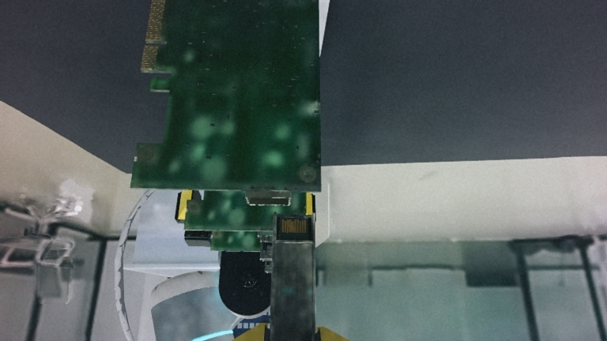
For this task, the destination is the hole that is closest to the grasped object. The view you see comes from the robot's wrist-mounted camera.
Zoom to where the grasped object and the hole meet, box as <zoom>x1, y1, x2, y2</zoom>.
<zoom>200, 111, 430, 341</zoom>
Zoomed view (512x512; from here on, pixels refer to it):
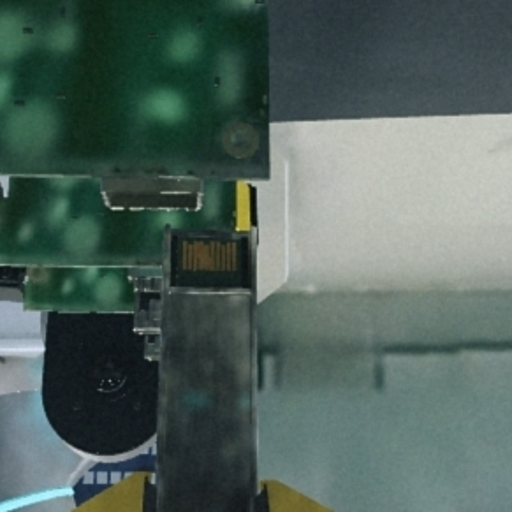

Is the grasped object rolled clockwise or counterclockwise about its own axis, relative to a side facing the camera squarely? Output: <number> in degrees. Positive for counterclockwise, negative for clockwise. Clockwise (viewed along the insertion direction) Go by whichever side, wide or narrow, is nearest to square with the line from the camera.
-4

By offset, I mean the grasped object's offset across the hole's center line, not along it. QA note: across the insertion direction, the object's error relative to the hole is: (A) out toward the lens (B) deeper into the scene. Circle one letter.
A

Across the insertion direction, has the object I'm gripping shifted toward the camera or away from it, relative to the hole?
It has shifted toward the camera.

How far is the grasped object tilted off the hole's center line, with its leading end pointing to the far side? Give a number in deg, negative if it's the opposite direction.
0
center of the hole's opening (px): (153, 200)
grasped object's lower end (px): (209, 227)
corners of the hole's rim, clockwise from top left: (105, 191), (198, 193), (197, 208), (110, 207)
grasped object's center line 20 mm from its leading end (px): (207, 364)
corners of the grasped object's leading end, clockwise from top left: (163, 219), (257, 221), (251, 234), (163, 232)
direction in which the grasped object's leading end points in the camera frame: [0.00, -0.94, 0.34]

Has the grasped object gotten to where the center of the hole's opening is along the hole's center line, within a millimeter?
no
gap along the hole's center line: 5.1 mm
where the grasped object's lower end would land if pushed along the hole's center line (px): (209, 194)
